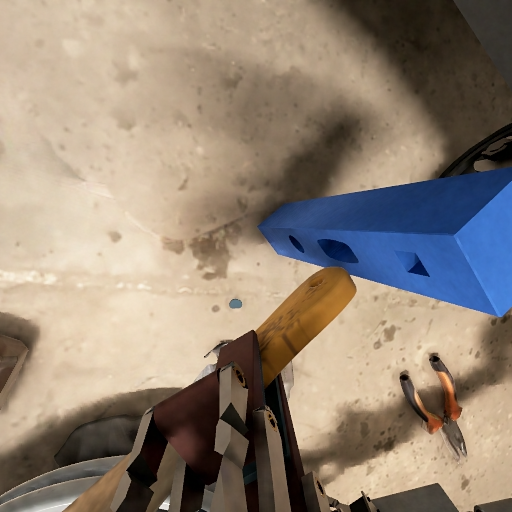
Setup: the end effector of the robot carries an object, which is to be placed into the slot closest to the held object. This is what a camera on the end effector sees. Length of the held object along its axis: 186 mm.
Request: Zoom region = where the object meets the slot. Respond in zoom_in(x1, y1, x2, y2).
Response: zoom_in(180, 150, 410, 380)
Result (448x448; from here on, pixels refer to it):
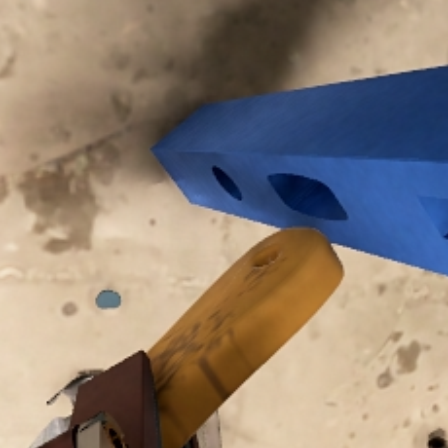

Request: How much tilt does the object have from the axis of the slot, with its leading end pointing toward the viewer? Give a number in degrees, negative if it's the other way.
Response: -16

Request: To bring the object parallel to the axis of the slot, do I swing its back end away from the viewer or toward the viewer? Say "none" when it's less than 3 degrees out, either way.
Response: away

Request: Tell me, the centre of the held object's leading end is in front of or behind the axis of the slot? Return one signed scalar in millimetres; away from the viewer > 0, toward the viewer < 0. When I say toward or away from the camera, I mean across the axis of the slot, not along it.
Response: 4.5

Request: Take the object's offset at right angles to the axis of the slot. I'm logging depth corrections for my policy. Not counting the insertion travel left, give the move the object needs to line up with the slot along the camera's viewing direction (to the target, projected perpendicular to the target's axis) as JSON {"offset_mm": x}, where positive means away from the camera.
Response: {"offset_mm": -4.5}

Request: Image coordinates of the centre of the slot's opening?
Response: (304, 196)

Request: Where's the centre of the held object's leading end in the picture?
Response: (312, 245)

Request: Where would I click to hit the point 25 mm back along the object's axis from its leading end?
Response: (262, 295)

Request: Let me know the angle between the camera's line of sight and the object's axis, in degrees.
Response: 57

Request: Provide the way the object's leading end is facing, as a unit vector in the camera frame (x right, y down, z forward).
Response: [0.70, -0.58, 0.42]

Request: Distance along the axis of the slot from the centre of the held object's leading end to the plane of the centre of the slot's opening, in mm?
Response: 7.6 mm

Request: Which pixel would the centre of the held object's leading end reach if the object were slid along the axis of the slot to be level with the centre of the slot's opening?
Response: (329, 229)

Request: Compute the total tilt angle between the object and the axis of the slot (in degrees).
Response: 16
